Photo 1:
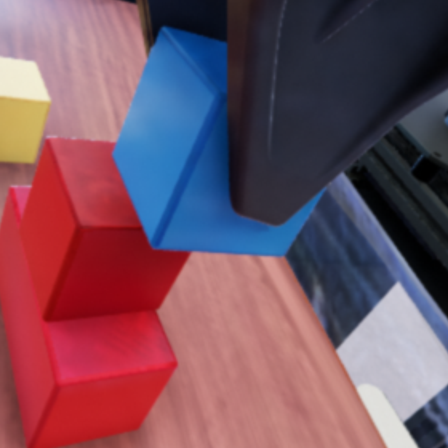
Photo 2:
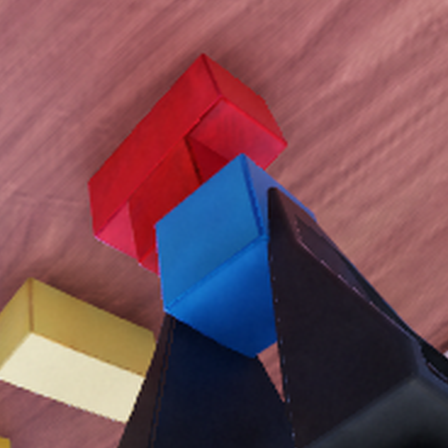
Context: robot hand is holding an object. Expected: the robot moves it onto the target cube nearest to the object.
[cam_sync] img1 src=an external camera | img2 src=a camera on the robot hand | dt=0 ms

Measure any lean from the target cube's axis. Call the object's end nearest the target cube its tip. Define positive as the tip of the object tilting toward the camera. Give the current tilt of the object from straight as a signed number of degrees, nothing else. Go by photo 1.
5
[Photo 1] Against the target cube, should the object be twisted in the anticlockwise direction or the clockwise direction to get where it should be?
anticlockwise
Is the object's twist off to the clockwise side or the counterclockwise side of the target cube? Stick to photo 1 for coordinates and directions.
clockwise
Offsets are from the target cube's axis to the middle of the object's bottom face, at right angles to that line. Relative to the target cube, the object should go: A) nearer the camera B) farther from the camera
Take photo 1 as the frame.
B
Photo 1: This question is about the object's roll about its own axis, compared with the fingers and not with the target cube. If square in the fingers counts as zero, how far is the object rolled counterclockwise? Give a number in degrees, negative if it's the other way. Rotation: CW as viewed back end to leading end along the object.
-6
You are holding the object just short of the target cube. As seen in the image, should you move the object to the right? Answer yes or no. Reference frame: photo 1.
No
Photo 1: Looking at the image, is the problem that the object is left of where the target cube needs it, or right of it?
It's right of it.
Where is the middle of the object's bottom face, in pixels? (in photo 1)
x=193, y=205
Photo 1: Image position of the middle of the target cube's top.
x=126, y=179
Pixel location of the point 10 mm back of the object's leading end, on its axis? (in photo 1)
x=212, y=163
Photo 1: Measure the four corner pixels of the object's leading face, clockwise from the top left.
x=109, y=155, x=223, y=172, x=284, y=259, x=150, y=251
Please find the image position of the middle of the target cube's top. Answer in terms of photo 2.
x=212, y=252
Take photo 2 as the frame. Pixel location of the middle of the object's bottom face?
x=235, y=218
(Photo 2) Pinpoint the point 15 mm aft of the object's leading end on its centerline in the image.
x=244, y=260
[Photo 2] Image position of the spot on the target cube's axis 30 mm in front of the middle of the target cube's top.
x=239, y=333
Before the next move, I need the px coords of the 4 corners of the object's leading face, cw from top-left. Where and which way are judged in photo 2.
x=152, y=222, x=242, y=150, x=315, y=212, x=229, y=276
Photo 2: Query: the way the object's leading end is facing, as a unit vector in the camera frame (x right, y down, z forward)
[-0.25, -0.58, 0.77]
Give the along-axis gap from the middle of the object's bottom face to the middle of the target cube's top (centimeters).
0.7
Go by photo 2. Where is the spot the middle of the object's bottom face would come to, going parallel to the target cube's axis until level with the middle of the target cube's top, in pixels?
x=229, y=202
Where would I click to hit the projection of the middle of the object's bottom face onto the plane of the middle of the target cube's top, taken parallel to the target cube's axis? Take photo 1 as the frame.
x=181, y=228
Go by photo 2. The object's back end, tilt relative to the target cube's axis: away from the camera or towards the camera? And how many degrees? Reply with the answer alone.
1° away
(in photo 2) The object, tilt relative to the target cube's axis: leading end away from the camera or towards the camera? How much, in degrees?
1° towards
